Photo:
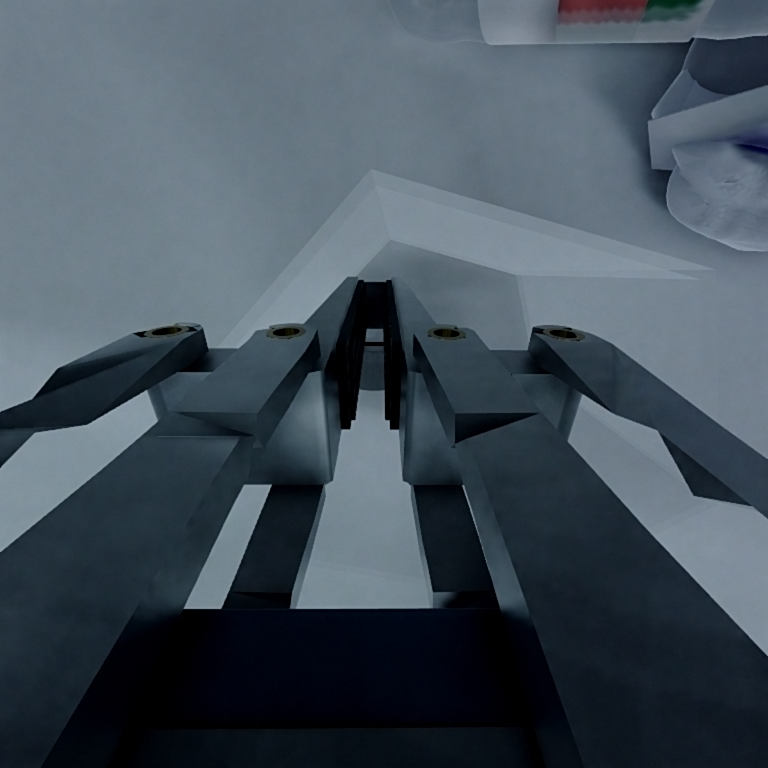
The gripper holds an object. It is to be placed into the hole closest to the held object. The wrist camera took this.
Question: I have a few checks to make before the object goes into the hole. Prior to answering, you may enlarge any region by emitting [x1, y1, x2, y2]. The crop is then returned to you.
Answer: [320, 280, 420, 380]
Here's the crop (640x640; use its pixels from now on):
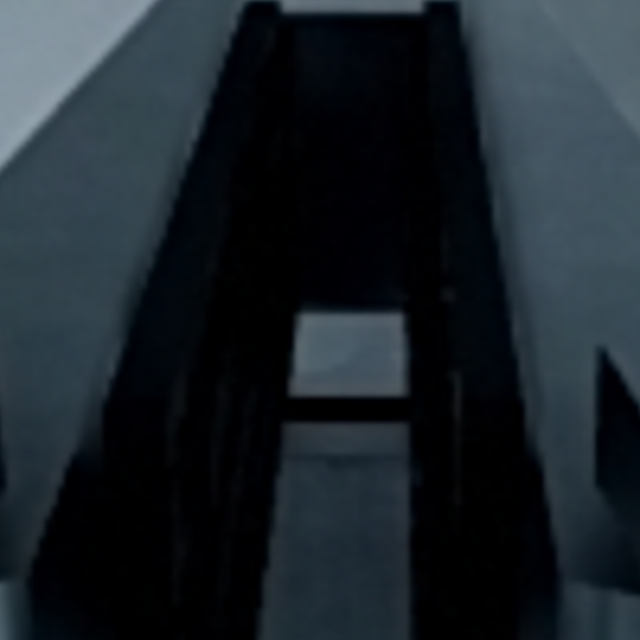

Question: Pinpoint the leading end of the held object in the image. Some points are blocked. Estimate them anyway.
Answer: (354, 313)

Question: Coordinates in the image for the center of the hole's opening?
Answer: (354, 409)

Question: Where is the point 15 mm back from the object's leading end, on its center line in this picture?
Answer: (354, 78)

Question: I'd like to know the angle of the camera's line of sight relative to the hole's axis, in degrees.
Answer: 78 degrees

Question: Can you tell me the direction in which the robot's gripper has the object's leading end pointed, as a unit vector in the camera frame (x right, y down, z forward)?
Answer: [0.00, 0.99, 0.14]

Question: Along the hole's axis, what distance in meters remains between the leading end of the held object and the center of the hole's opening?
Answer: 0.0071 m

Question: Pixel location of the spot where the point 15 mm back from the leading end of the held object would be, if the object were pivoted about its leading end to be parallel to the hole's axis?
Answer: (351, 77)

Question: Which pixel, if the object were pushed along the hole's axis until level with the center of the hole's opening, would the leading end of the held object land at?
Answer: (355, 419)

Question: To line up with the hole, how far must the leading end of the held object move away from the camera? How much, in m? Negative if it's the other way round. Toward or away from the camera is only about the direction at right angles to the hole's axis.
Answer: 0.0033

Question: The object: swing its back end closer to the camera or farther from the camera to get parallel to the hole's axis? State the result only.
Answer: closer
